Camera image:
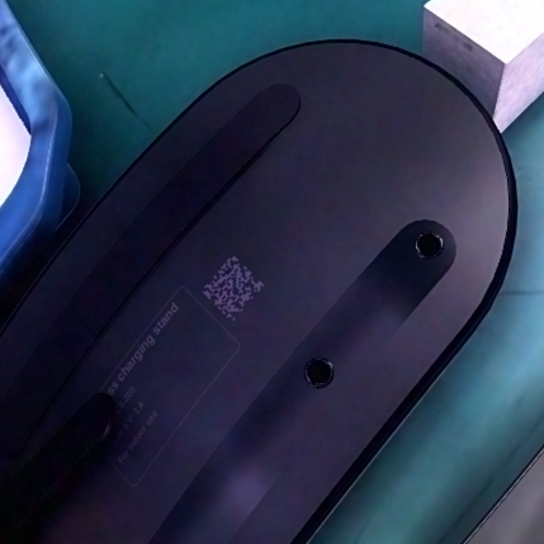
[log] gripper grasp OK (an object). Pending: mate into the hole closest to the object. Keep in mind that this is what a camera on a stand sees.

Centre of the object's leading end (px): (112, 401)
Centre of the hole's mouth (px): (453, 36)
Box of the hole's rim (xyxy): [434, 20, 474, 53]
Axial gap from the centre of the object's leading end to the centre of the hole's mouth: 116 mm
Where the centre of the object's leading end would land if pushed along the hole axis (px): (455, 37)
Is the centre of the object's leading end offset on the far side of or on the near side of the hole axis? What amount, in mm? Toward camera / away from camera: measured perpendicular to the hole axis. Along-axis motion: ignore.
0 mm
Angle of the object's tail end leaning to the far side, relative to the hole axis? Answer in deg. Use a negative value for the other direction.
4
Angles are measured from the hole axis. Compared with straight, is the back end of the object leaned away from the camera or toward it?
Away from the camera
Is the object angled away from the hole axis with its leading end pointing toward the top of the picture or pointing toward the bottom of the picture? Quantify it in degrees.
Down, 9°
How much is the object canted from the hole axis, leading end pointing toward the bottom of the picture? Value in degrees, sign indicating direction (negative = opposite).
9
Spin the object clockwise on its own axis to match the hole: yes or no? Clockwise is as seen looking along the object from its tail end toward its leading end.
Yes
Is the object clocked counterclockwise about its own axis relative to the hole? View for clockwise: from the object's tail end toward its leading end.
Yes
